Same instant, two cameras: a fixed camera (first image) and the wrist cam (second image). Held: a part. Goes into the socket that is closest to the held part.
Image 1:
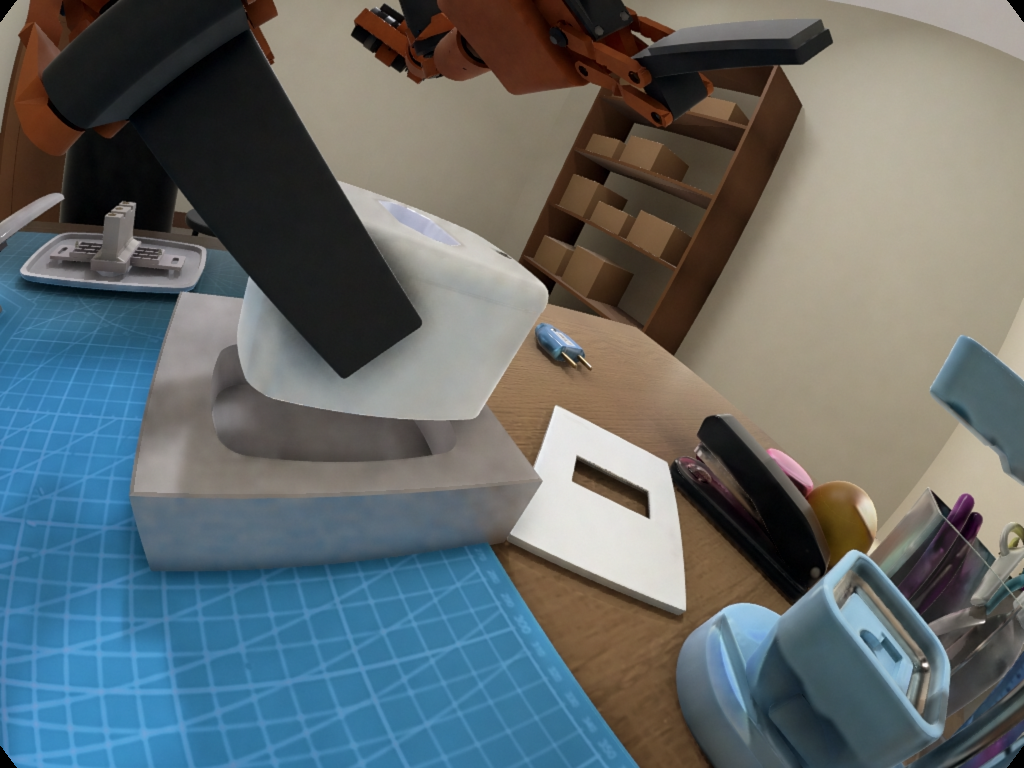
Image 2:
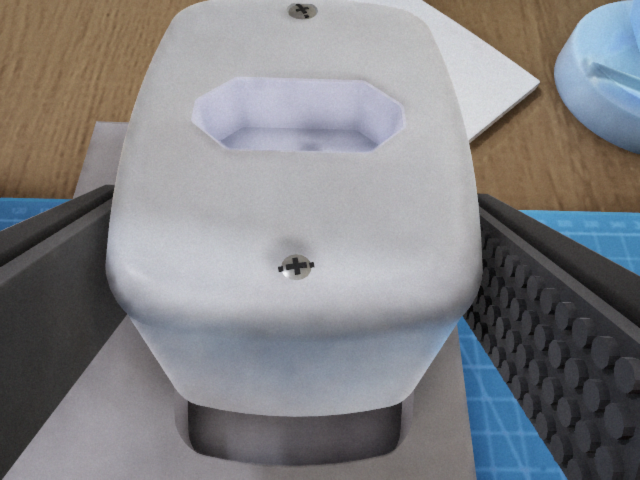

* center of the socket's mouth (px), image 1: [332, 395]
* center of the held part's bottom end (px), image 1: [358, 358]
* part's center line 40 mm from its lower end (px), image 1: [406, 243]
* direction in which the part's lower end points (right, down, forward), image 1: [-0.47, 0.80, 0.37]
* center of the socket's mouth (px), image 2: [296, 302]
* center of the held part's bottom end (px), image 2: [298, 258]
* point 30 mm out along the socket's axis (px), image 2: [295, 247]
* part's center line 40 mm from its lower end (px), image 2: [299, 142]
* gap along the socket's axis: 15.0 mm
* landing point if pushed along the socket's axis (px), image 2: [298, 284]
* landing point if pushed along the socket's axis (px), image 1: [348, 396]
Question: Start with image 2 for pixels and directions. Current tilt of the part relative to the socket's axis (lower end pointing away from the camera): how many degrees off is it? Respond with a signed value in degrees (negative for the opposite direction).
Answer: -5
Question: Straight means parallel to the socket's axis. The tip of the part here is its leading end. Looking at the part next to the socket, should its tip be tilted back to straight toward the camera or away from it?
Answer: Its tip should be tilted back away from the camera.
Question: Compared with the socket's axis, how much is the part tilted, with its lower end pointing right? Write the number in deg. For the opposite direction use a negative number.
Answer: -1
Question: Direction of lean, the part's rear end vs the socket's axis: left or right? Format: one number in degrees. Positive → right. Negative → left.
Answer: 1
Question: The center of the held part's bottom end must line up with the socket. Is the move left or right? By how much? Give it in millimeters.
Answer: left, 0.5 mm
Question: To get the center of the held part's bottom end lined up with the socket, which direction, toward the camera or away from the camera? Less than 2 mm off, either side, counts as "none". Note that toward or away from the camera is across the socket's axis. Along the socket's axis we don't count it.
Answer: toward
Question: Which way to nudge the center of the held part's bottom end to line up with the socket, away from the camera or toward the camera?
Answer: toward
